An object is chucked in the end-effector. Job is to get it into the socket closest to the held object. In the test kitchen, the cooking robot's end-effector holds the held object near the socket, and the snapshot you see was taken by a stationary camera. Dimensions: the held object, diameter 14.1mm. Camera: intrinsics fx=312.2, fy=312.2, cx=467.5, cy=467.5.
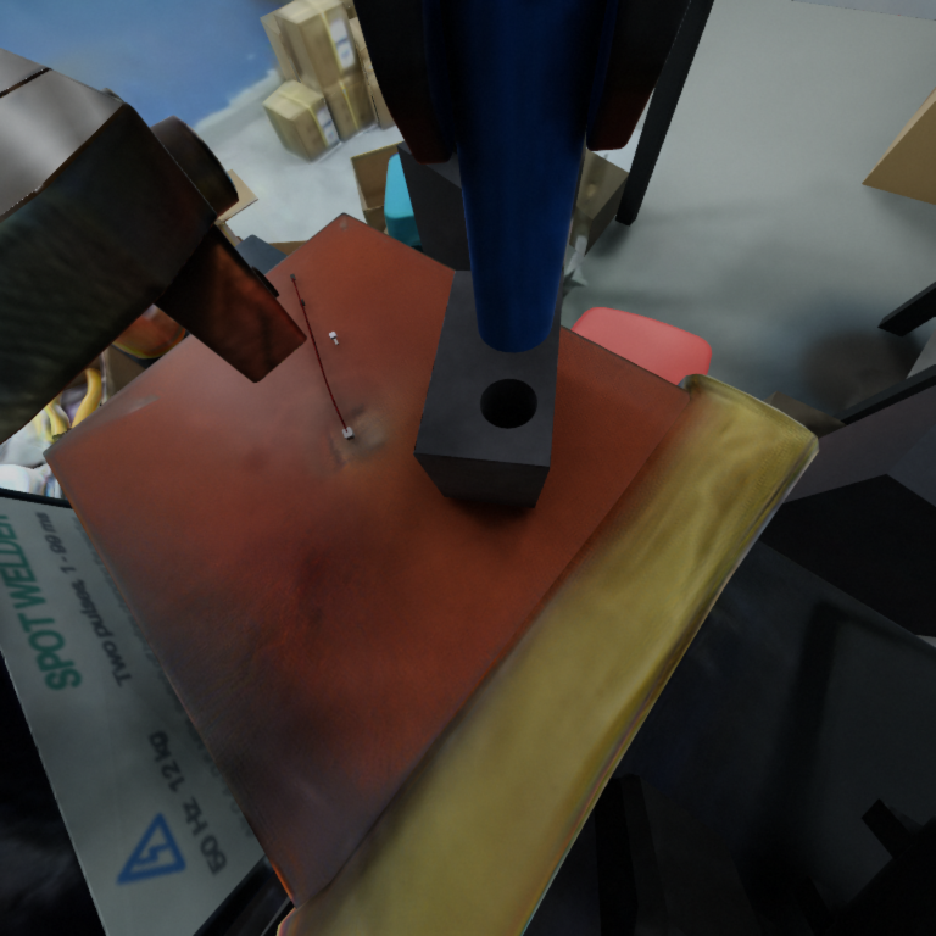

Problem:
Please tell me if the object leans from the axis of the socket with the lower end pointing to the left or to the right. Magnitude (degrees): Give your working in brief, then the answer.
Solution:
Lower end at (514, 326)
30 mm back along its center line: (520, 108)
If it were straight, that would be at (521, 108)
The difference has a component of 1.5 px to the left
At about 9.7 px/mm, that's 1.5 / 9.7 = 0.2 mm
Its back end leans asin(0.2 / 30) = 0° that way
Answer: 0°
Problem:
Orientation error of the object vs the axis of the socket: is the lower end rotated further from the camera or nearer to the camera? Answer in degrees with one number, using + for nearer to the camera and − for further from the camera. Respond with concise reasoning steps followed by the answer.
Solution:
If it were straight, the object would be seen about 44° from end-on
It's seen about 44° from end-on
Its back end leans 44 - 44 = 0°
Answer: 0
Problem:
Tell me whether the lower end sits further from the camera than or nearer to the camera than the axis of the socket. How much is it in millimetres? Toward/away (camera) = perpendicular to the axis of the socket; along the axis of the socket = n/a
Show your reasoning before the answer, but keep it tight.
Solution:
Lower end at (514, 326), socket at (508, 402)
Gap along the axis ≈ 23.3 mm
Pushed straight in, it lands at (512, 393)
Its miss has a component of 9.2 px further from the camera
Scale that way ≈ 3.29 px/mm
Offset = 9.2 / 3.29 = 2.8 mm
Answer: Further, 2.8 mm
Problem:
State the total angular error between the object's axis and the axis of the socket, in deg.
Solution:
0°
